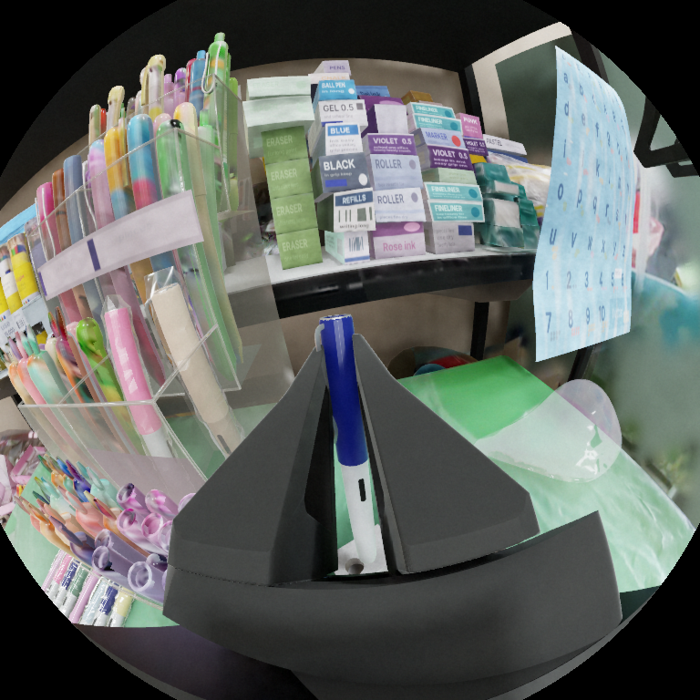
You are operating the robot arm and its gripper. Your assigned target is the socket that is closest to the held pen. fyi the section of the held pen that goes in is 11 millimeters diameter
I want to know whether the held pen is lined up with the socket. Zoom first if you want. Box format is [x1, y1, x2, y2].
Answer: [320, 500, 420, 600]
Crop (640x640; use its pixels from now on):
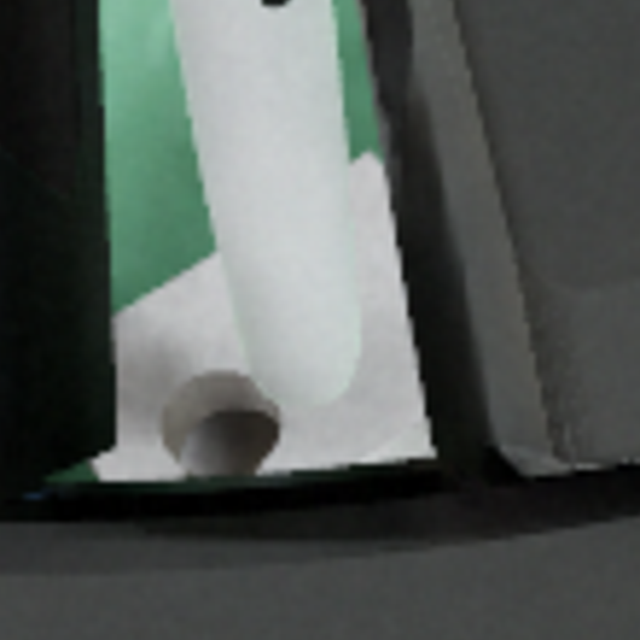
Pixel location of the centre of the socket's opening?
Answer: (220, 423)
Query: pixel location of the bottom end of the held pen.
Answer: (305, 376)
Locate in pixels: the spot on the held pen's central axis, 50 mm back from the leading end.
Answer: (255, 32)
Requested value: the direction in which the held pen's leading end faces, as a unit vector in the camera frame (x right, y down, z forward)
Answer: [0.11, 0.97, 0.22]
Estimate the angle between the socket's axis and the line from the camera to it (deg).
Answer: 16°
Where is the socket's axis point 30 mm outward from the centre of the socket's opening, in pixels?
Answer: (183, 343)
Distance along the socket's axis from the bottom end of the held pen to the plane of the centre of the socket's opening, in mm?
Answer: 16.9 mm
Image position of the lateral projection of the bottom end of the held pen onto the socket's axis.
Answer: (200, 381)
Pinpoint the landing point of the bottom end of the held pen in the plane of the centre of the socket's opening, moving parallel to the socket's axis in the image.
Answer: (316, 418)
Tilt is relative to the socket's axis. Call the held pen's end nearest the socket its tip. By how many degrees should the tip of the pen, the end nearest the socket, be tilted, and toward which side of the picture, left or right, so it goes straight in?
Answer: 5° to the right
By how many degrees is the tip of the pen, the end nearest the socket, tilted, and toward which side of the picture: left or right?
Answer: 5° to the left
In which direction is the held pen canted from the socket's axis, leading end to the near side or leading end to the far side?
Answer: Near side
